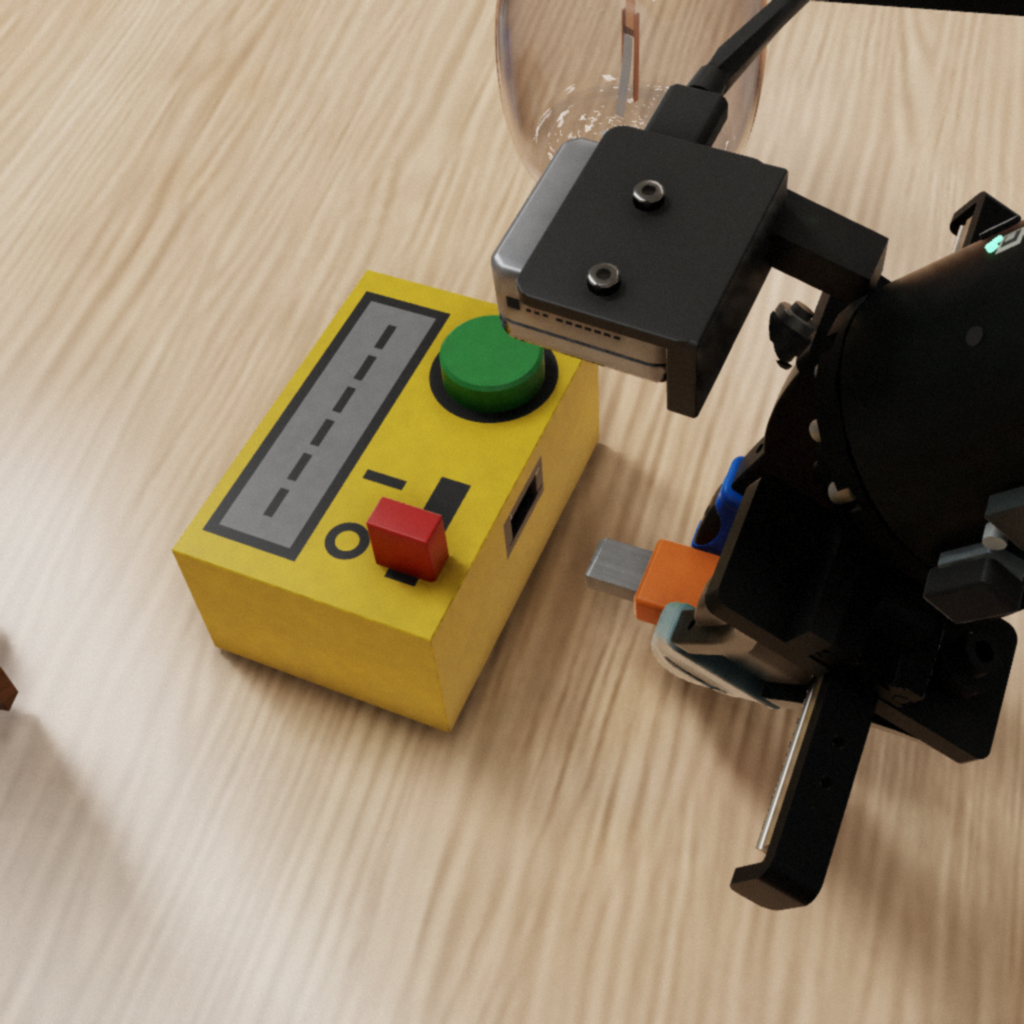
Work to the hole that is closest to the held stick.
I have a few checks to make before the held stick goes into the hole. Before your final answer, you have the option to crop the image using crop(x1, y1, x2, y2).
crop(450, 370, 740, 660)
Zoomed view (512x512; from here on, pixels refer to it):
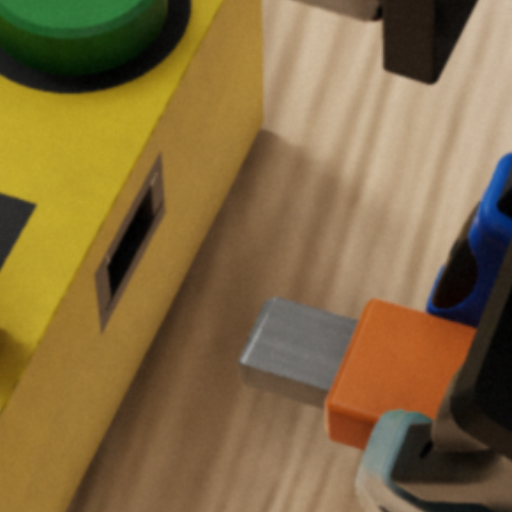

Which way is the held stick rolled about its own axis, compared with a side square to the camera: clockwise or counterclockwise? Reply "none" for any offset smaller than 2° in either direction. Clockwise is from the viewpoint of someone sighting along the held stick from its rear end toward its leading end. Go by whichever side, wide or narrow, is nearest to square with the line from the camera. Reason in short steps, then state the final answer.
Across its leading end, its midline runs from (235, 373) to (267, 302)
Square to the camera, that would run from (238, 380) to (264, 295)
So it's rolled about 30° clockwise
=> clockwise

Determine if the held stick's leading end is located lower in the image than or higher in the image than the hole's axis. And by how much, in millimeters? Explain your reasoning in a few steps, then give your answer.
Leading end at (251, 337), hole at (130, 242)
Gap along the axis ≈ 21.9 mm
Pushed straight in, it lands at (109, 292)
Its miss has a component of 54.6 px toward the bottom of the picture
Scale that way ≈ 6.94 px/mm
Offset = 54.6 / 6.94 = 7.9 mm
=> lower, 7.9 mm

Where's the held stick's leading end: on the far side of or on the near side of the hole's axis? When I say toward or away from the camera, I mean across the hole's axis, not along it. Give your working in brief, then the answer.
Leading end at (251, 337), hole at (130, 242)
Gap along the axis ≈ 21.9 mm
Pushed straight in, it lands at (109, 292)
Its miss has a component of 5.8 px to the near side
Scale that way ≈ 1.93 px/mm
Offset = 5.8 / 1.93 = 3.0 mm
=> near side

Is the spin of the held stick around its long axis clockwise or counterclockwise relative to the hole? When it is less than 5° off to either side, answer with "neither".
neither

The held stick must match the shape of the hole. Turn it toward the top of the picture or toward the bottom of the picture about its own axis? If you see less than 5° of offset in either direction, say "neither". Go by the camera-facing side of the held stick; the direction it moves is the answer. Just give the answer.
neither

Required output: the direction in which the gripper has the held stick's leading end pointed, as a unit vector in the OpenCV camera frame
[-0.92, -0.27, 0.29]

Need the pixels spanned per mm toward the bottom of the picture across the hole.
6.9

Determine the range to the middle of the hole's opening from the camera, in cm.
34.8 cm

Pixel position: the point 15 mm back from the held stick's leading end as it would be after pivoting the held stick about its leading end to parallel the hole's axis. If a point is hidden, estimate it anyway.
(351, 369)
